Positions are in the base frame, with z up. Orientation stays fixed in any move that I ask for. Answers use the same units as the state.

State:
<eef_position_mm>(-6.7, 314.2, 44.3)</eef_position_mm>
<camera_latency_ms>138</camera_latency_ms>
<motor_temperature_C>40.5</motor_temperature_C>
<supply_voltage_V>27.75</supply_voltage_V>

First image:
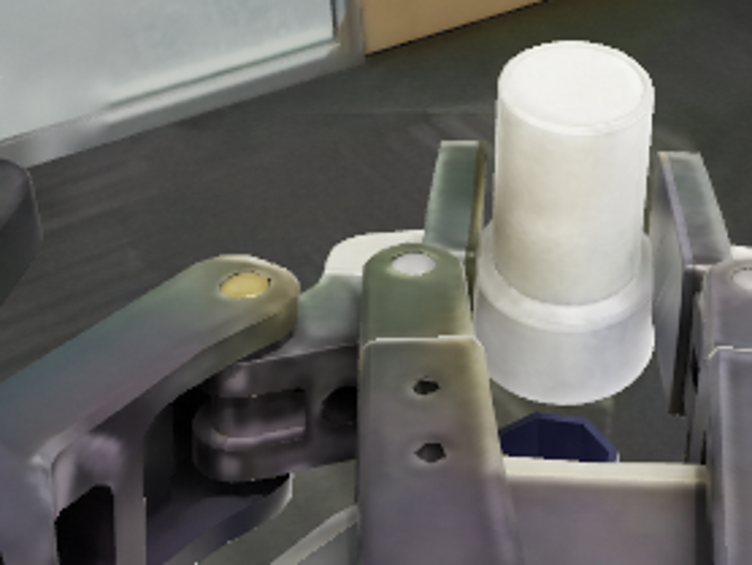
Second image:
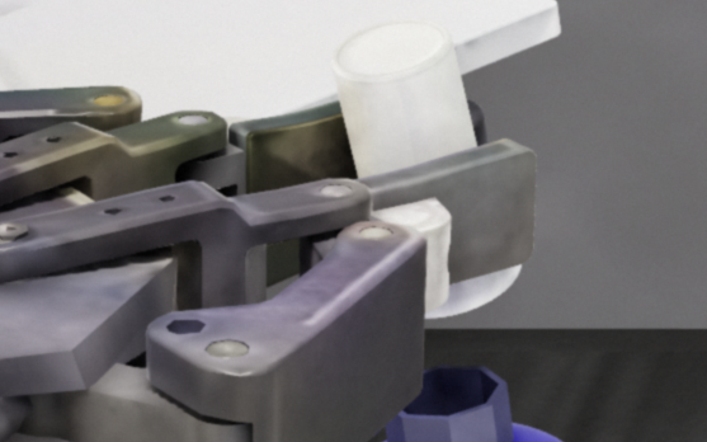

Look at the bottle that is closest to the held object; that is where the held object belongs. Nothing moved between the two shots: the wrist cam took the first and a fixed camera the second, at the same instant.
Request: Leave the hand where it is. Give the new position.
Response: (-6.7, 314.2, 44.3)
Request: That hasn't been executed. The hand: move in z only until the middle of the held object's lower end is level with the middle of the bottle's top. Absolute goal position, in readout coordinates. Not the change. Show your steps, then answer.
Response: Now at (-6.7, 314.2, 44.3)
Move by (0.0, 0.0, -24.0)
x: -6.7 + 0.0 = -6.7
y: 314.2 + 0.0 = 314.2
z: 44.3 - 24.0 = 20.3
Final answer: (-6.7, 314.2, 20.3)
